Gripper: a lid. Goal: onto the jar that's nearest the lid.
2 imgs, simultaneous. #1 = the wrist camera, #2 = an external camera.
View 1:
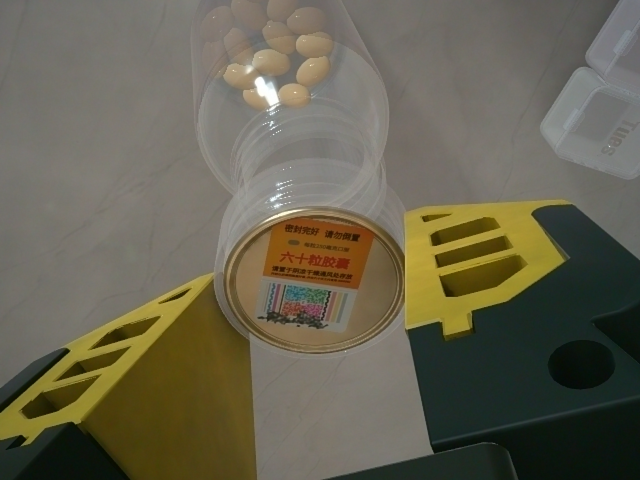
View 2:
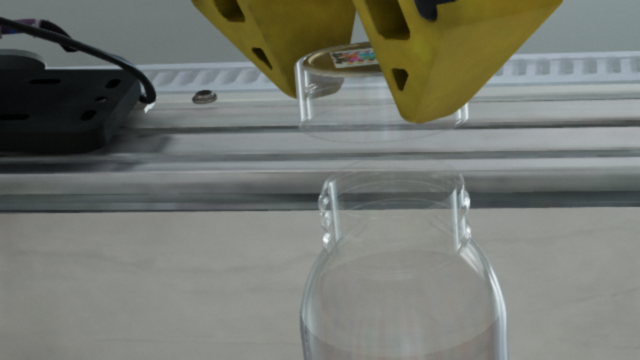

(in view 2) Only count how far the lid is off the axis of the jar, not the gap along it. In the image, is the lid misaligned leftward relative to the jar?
Yes
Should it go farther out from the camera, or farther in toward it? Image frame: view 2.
Farther in toward the camera, 1.9 mm.
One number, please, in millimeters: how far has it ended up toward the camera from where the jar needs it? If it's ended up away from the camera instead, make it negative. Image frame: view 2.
-1.9 mm
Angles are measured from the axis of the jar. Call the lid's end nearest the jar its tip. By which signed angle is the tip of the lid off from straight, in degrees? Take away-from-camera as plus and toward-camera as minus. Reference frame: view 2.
-9°
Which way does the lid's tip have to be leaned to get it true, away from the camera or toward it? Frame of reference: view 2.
Away
